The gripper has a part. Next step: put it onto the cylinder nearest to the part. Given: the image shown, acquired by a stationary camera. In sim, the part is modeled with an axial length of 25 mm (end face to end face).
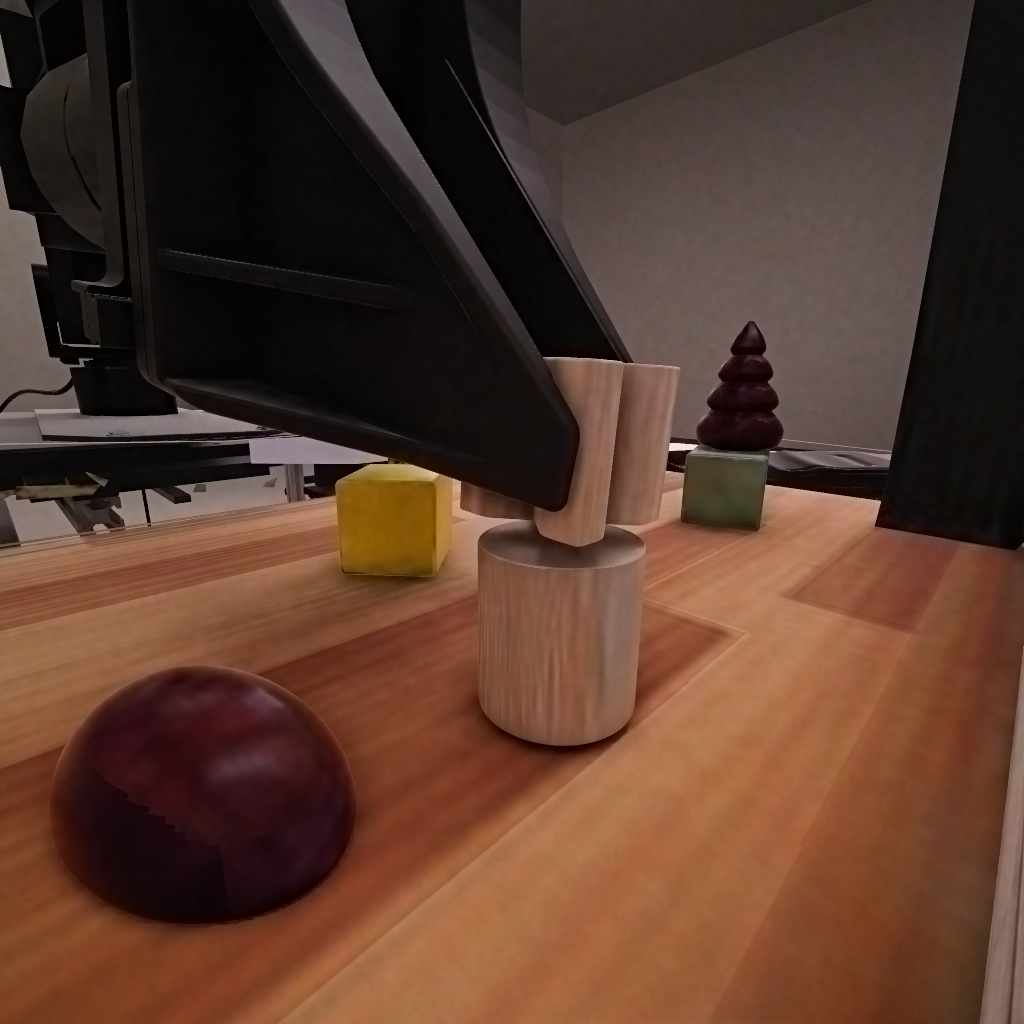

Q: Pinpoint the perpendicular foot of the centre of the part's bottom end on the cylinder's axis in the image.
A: [561, 515]

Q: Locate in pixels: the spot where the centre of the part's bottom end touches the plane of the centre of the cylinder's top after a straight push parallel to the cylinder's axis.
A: [559, 538]

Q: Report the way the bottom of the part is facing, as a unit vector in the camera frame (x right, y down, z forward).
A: [-0.07, 0.96, 0.26]

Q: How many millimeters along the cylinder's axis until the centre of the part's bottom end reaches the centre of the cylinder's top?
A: 4.2 mm

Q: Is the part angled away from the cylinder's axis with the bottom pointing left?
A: yes

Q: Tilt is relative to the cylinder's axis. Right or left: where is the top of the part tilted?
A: right

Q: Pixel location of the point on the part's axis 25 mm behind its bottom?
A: [574, 360]

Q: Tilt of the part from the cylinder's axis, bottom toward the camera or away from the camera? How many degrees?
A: away, 0.7 degrees

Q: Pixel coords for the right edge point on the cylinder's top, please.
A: [646, 542]

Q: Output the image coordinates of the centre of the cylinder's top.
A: [560, 539]

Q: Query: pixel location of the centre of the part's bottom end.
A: [560, 514]

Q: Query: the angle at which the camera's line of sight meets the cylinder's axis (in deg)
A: 72.9 degrees

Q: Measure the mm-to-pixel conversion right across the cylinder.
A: 5.9
